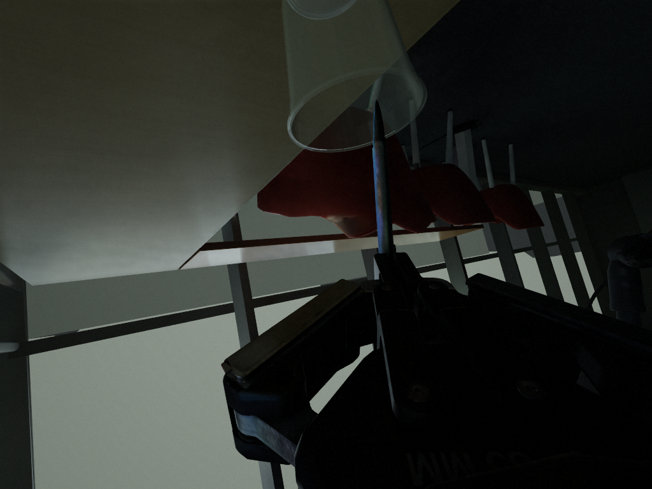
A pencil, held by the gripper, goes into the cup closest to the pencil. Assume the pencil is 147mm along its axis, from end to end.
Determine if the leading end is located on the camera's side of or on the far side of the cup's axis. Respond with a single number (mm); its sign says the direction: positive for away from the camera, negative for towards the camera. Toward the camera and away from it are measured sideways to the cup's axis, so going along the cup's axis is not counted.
-19.5
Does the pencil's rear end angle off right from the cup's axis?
No
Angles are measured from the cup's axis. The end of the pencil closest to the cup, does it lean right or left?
It leans right.
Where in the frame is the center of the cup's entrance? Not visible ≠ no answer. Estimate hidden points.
[356, 119]
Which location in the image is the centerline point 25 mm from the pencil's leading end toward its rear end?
[378, 138]
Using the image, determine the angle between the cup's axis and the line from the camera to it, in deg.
61
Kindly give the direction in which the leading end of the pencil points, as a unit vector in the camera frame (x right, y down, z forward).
[-0.04, -0.99, 0.11]
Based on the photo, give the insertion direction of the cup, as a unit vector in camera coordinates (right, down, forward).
[-0.20, -0.97, 0.15]
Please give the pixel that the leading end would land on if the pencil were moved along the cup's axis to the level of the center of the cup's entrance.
[375, 95]
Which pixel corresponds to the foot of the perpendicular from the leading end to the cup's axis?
[357, 122]
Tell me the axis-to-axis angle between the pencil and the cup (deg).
10
